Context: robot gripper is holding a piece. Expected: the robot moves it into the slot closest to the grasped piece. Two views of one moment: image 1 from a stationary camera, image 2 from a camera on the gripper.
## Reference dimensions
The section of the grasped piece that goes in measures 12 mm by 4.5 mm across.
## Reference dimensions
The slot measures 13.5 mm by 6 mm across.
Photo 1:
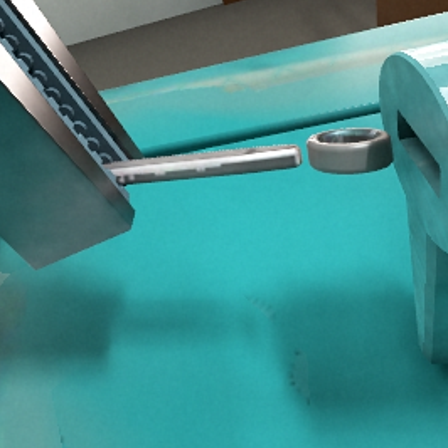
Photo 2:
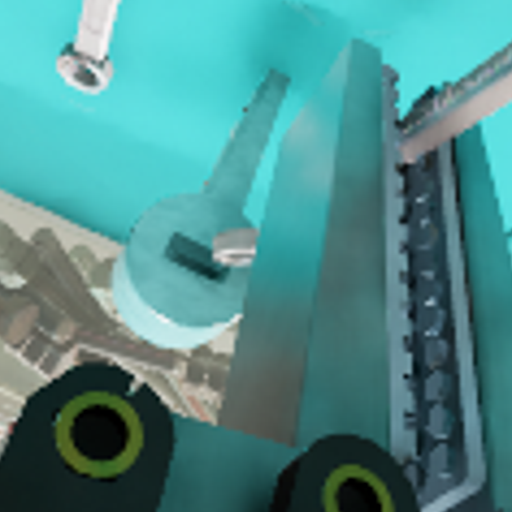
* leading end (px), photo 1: (390, 145)
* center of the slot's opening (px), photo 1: (417, 151)
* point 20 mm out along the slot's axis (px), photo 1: (272, 175)
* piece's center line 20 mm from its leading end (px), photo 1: (258, 158)
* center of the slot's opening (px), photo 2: (198, 258)
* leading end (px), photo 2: (233, 253)
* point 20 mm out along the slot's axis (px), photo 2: (224, 226)
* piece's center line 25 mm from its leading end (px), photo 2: (281, 221)
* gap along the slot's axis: 1.3 mm
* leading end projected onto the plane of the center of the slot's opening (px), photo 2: (231, 255)
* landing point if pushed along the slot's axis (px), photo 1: (400, 144)
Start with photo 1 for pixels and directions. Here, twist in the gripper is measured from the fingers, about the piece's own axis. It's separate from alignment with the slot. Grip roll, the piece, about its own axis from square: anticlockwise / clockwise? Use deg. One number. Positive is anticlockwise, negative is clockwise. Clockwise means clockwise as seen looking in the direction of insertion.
18
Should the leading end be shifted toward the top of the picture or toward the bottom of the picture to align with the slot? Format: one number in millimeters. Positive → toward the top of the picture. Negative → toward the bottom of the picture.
-1.4
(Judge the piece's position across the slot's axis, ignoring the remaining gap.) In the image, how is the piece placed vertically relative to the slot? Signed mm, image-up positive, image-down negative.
+1.4 mm
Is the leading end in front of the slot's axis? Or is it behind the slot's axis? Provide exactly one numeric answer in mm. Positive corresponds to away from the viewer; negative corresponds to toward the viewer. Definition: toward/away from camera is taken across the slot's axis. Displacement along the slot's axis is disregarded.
6.9
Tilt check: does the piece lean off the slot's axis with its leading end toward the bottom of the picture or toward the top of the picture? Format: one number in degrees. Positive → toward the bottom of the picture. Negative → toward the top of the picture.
5
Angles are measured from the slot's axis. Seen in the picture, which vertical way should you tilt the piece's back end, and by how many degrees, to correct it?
Down, 5°
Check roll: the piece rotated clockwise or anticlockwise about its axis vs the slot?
anticlockwise
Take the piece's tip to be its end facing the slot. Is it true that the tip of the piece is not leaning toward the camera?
No
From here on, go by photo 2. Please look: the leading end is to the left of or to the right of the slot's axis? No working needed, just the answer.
right
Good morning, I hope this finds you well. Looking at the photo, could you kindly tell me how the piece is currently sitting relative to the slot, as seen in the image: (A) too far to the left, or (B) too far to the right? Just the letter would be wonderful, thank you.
B
